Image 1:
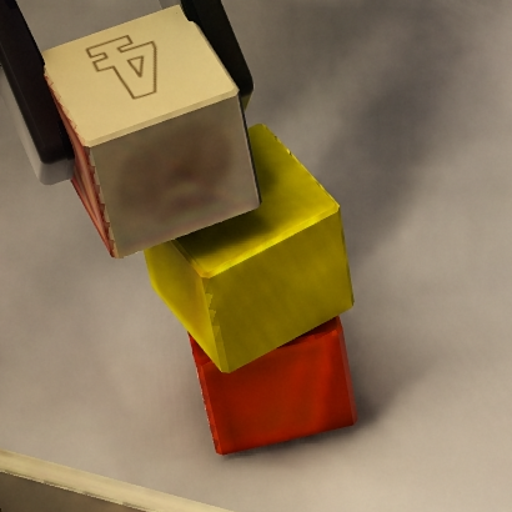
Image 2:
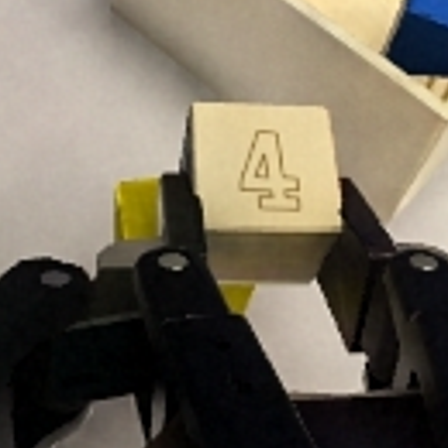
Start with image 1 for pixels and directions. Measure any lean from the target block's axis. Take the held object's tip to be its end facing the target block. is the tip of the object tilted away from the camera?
no
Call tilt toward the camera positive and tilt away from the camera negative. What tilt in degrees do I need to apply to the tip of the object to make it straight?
-2°
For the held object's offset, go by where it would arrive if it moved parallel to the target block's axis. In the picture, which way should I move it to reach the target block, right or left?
right
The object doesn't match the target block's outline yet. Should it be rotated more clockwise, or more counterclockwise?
It should be rotated more counterclockwise.
